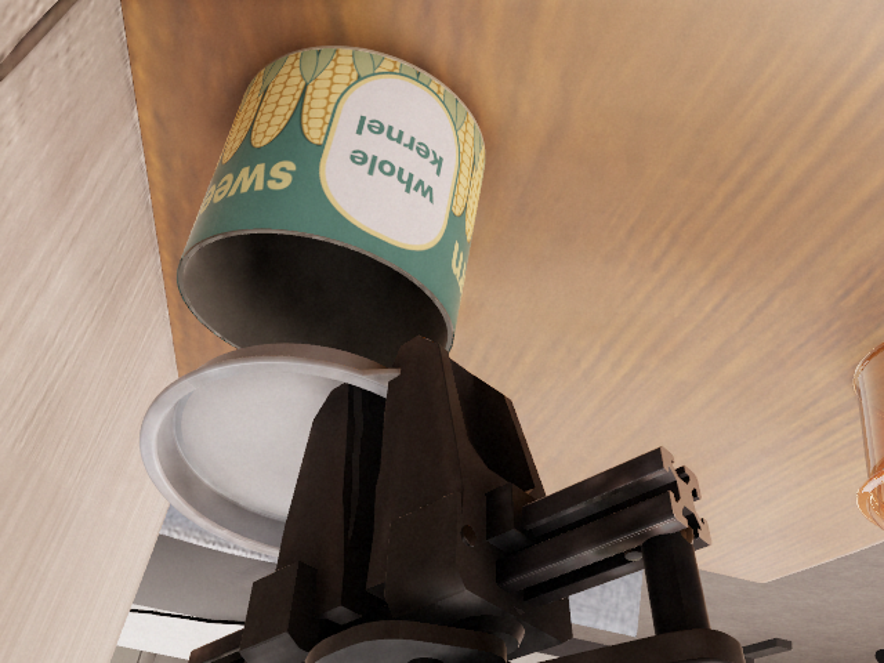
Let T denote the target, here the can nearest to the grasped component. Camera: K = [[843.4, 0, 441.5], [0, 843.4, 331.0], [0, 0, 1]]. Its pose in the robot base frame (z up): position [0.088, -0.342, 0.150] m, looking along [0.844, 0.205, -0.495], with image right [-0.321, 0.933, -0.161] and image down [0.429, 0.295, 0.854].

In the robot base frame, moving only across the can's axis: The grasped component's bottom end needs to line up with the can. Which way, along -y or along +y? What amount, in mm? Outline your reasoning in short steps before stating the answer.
Move right ≈ -6.6 mm, along [-0.09, 1.00, 0.00]
Move to the far side ≈ 4.8 mm, along [1.00, 0.09, 0.00]
y: -6.6 × 1.0 + 4.8 × 0.09 = -6.2 mm
So: -y, 6.2 mm

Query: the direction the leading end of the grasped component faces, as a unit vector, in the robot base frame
[0.29, 0.01, -0.96]

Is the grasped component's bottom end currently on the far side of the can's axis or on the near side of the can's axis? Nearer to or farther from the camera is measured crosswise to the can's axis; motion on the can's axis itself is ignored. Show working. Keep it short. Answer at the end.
Leading end at (313, 443), can at (316, 315)
Gap along the axis ≈ 32.2 mm
Pushed straight in, it lands at (346, 313)
Its miss has a component of 10.1 px to the near side
Scale that way ≈ 2.12 px/mm
Offset = 10.1 / 2.12 = 4.8 mm
So: Near side

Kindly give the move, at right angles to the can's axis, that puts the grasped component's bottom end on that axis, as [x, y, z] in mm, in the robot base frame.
[5.3, -6.2, 0.0]

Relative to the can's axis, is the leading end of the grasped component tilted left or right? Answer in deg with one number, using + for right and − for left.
-1

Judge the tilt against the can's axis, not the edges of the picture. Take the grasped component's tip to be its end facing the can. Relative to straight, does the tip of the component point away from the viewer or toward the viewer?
away

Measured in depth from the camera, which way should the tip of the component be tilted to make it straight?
Toward the camera

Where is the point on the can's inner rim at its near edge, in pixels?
(333, 242)

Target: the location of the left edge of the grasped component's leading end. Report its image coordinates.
(170, 410)

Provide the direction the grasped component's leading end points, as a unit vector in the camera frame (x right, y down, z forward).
[0.07, -0.69, 0.72]

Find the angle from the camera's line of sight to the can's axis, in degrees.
61°
